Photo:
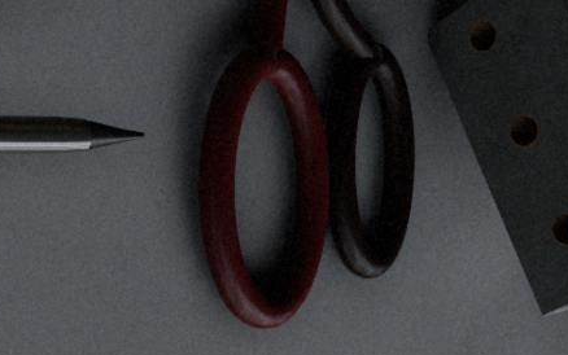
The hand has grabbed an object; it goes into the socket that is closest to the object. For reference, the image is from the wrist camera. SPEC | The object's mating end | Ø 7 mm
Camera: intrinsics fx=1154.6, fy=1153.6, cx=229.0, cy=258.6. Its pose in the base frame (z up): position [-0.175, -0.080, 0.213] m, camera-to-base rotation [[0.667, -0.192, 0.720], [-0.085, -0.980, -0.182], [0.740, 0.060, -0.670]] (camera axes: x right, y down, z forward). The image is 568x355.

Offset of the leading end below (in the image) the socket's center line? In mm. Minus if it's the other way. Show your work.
Leading end at (144, 135), socket at (524, 131)
Gap along the axis ≈ 156.7 mm
Pushed straight in, it lands at (513, 131)
Its miss has a component of 0.5 px down in the image
Scale that way ≈ 3.27 px/mm
Offset = 0.5 / 3.27 = 0.2 mm
So: +0.2
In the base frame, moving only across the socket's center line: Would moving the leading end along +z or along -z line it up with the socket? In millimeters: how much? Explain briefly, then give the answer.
Move down in the image ≈ -0.2 mm, along [-0.11, -0.99, -0.01]
Move farther from the camera ≈ -3.4 mm, along [0.00, 0.01, -1.00]
z: -0.2 × -0.01 + -3.4 × -1.0 = 3.4 mm
So: 3.4 mm +z
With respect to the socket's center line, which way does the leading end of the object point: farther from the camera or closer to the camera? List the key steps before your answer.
If it were straight, the object would be seen about 46° from end-on
It's seen about 60° from end-on
Its back end leans 60 - 46 = 14° farther from the camera, so its leading end points closer to the camera
So: Closer
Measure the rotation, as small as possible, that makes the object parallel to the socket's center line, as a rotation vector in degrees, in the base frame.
[1, 13, 1]
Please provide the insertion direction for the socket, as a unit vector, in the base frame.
[0.99, -0.11, 0.00]
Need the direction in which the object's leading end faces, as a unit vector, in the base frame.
[0.97, -0.12, 0.23]
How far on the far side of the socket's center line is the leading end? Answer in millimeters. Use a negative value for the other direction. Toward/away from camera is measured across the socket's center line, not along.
+3.4
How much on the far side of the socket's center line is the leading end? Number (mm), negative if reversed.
+3.4
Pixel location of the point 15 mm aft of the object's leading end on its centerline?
(79, 135)
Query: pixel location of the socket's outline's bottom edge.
(523, 145)
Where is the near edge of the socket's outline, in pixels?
(537, 130)
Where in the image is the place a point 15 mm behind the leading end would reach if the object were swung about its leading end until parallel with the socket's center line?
(89, 136)
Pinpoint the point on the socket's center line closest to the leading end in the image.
(155, 134)
